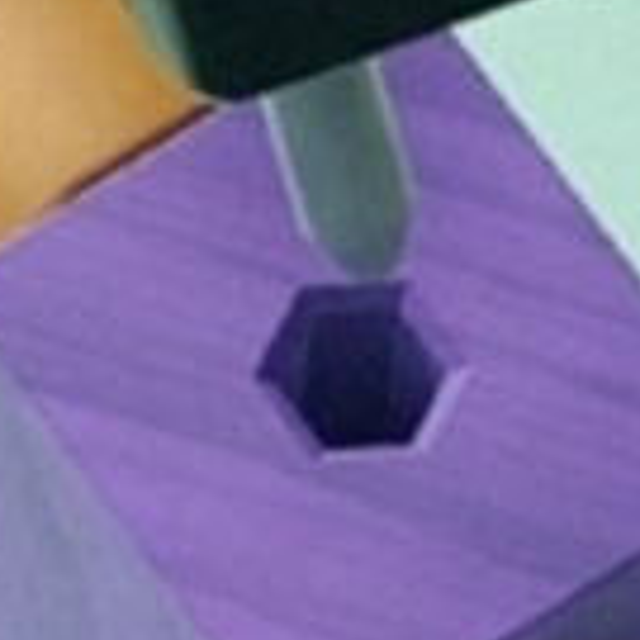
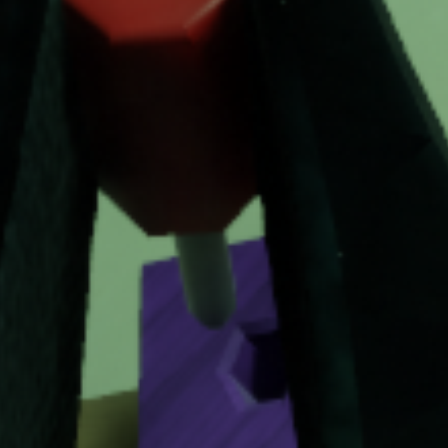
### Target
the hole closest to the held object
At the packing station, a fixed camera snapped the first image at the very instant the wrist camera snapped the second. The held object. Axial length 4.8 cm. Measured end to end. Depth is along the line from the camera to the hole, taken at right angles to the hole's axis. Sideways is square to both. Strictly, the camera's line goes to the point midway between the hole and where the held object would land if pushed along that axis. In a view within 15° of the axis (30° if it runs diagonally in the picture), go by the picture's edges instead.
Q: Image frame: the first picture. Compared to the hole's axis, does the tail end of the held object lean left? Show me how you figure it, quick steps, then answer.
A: Leading end at [373, 264]
10 mm back along its center line: [322, 91]
If it were straight, that would be at [386, 149]
The difference has a component of 70.1 px left
At about 27.91 px/mm, that's 70.1 / 27.91 = 2.5 mm
Its tail end leans asin(2.5 / 10) = 14° that way, so its leading end points right
So: Yes
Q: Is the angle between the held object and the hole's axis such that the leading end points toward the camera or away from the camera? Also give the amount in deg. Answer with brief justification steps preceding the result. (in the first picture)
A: Leading end at [373, 264]
10 mm back along its center line: [322, 91]
If it were straight, that would be at [386, 149]
The difference has a component of 57.4 px away from the camera
At about 25.27 px/mm, that's 57.4 / 25.27 = 2.3 mm
Its tail end leans asin(2.3 / 10) = 13° that way, so its leading end points toward the camera
So: Toward, 13°
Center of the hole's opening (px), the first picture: [362, 372]
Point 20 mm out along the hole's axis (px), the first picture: [387, 148]
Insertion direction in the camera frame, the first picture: [0.01, 0.39, 0.92]
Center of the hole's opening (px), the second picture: [258, 363]
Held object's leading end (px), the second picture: [215, 318]
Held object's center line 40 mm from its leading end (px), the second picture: [162, 26]
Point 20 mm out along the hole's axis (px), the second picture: [158, 262]
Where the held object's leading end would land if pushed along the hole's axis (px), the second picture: [260, 363]
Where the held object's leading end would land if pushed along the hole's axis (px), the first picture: [361, 367]
